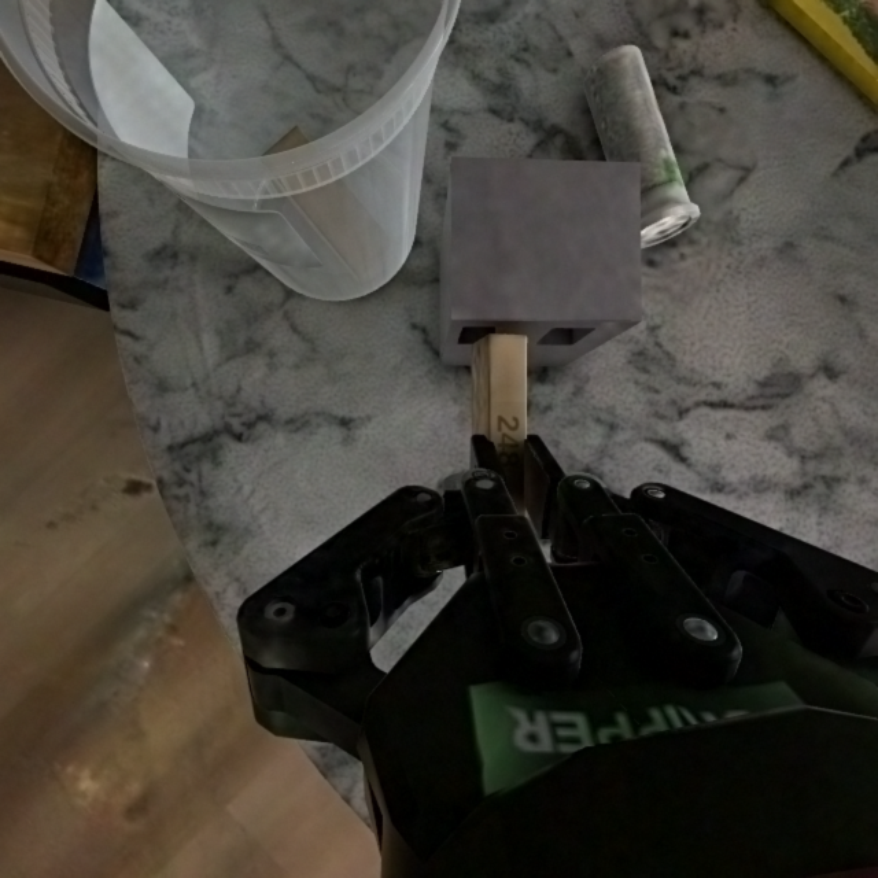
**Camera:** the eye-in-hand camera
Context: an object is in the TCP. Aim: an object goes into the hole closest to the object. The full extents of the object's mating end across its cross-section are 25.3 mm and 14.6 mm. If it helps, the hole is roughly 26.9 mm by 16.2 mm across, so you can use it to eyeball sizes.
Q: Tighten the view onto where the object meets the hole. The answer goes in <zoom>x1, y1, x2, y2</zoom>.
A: <zoom>400, 250, 590, 440</zoom>
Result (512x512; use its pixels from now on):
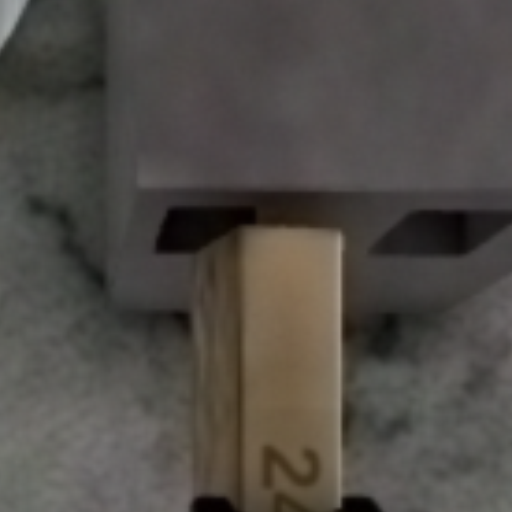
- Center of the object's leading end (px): [262, 241]
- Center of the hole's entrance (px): [215, 232]
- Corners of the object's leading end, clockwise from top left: [189, 253], [238, 223], [343, 228], [282, 257]
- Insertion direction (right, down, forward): [0.00, -1.00, 0.03]
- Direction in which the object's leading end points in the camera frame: [0.01, -1.00, -0.04]
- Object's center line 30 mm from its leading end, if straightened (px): [262, 456]
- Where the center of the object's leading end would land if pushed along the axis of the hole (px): [261, 217]

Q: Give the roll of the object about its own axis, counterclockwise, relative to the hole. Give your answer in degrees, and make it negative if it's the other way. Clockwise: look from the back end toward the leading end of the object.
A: -8

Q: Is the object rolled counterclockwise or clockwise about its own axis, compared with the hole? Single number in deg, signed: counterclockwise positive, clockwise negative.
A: -8

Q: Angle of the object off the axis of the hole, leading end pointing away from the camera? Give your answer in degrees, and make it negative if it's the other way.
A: -4

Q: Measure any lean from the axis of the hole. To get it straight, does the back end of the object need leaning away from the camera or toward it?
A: Toward the camera

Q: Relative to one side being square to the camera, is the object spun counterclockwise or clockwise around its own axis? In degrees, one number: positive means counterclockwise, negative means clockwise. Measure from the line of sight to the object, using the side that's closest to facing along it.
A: -17

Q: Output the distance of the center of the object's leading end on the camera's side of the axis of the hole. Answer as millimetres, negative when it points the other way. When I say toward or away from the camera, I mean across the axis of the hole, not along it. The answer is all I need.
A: 7.4

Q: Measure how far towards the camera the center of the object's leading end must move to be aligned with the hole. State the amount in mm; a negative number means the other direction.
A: -7.4

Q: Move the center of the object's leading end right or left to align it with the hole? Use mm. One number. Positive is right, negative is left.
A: -6.6

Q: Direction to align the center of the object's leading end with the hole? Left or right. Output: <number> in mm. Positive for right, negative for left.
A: -6.6

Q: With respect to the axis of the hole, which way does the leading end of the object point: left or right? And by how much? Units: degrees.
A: Right, 1 degree
